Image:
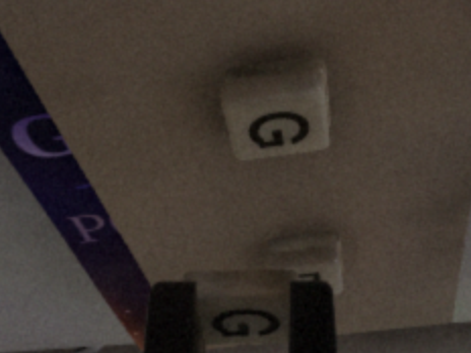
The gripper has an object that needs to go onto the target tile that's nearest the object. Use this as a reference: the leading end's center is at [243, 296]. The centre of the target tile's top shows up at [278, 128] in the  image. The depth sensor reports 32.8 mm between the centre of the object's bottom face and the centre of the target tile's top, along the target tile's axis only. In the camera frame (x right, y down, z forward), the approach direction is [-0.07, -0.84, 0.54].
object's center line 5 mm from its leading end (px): [243, 322]
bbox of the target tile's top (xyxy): [219, 88, 331, 163]
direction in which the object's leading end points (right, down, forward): [0.00, -0.82, 0.57]
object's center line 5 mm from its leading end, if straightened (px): [244, 322]
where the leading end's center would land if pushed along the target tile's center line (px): [234, 146]
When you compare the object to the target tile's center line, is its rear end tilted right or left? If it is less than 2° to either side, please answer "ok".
left
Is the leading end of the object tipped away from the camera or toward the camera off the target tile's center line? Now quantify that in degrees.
away, 2°
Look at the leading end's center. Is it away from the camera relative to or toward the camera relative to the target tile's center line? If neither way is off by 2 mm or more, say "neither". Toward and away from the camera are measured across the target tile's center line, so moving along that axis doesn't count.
away
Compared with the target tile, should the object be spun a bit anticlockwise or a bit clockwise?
anticlockwise
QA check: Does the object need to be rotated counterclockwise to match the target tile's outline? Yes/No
Yes
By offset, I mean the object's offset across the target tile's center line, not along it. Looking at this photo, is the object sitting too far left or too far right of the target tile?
It's sitting too far left.
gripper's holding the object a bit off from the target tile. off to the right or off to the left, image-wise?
to the left
